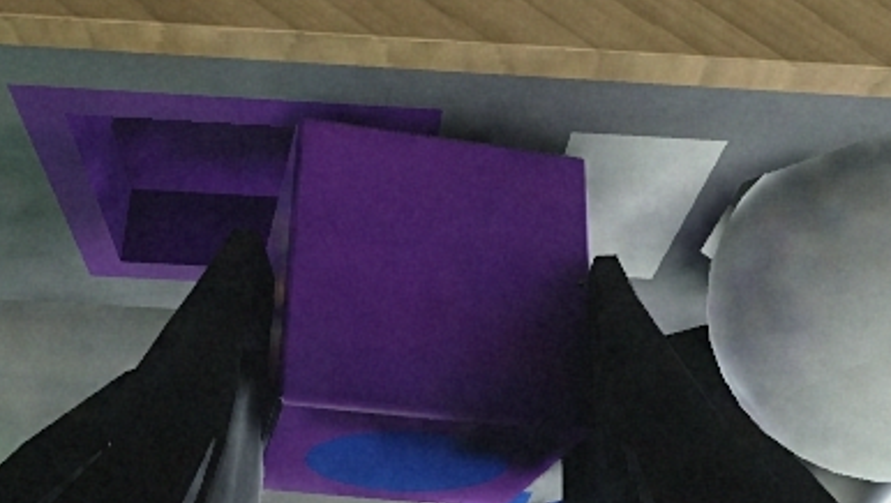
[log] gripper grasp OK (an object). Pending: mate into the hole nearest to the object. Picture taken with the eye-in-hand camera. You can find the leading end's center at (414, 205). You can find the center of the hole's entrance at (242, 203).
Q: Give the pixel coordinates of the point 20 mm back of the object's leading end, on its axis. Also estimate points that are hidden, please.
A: (407, 438)
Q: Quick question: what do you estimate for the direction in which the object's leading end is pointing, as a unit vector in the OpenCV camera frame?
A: [0.03, -0.91, 0.40]
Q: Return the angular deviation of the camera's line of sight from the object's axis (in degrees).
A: 60 degrees
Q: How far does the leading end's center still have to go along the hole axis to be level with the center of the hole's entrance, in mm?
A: 2.0 mm
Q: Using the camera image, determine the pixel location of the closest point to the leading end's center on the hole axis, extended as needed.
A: (240, 224)
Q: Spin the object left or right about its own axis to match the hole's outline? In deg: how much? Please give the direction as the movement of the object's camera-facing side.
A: Left, 8 degrees
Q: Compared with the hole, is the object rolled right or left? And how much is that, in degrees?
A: Right, 8 degrees
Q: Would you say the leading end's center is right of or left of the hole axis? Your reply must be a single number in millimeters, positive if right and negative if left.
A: +14.3
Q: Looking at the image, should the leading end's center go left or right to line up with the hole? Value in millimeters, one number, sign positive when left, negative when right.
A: +14.3
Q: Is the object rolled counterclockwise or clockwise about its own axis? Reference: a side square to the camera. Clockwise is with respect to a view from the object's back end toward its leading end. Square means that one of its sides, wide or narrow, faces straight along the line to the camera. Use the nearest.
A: Clockwise
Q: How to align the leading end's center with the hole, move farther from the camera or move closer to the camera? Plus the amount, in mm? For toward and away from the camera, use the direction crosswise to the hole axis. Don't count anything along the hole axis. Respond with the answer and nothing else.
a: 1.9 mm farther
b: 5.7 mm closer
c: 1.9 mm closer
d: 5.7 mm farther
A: d
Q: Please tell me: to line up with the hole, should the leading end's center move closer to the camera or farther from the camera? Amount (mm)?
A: Farther, 5.7 mm
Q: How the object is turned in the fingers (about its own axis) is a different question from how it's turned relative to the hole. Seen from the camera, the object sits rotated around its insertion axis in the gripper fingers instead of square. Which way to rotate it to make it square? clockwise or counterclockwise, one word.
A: counterclockwise
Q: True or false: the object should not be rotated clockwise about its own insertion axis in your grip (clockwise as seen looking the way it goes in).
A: True
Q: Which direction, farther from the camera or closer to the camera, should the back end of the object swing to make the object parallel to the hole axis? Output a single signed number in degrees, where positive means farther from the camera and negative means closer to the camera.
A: 0
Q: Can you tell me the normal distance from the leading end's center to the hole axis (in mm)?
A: 15.4 mm
